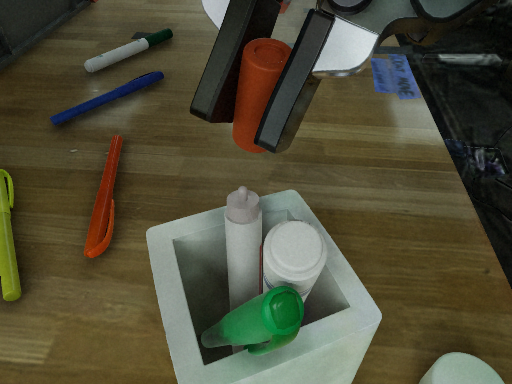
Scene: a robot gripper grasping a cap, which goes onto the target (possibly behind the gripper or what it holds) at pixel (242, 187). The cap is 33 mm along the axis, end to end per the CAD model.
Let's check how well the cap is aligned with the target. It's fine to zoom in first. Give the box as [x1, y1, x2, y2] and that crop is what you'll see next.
[160, 30, 350, 220]
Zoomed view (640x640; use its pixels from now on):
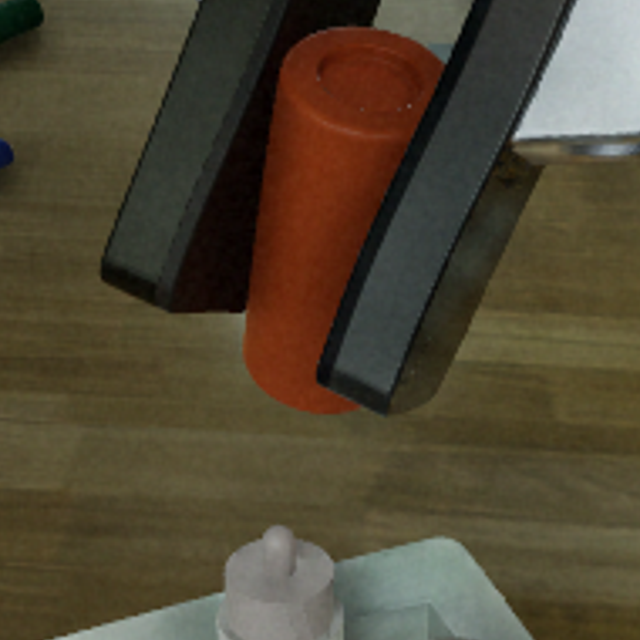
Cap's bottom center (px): (319, 356)
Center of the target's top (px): (278, 531)
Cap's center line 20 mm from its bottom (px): (348, 202)
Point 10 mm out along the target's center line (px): (276, 459)
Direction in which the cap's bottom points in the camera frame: [-0.13, 0.56, 0.82]

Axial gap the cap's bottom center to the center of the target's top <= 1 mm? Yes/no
No
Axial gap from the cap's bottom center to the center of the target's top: 17 mm
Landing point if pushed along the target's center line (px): (319, 481)
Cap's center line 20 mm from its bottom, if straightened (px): (319, 174)

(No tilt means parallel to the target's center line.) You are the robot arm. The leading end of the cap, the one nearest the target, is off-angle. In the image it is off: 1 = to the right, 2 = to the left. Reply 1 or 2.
2

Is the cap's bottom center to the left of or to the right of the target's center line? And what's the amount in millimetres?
Right, 5 mm

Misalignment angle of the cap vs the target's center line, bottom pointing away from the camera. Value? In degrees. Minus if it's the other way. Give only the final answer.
12

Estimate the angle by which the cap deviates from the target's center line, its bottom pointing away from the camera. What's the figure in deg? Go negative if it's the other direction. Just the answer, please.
12

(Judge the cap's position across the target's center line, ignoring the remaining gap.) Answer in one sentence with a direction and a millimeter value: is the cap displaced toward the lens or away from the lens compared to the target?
It is displaced 8 mm away from the lens.

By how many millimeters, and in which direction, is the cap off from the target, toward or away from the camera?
8 mm away from the camera
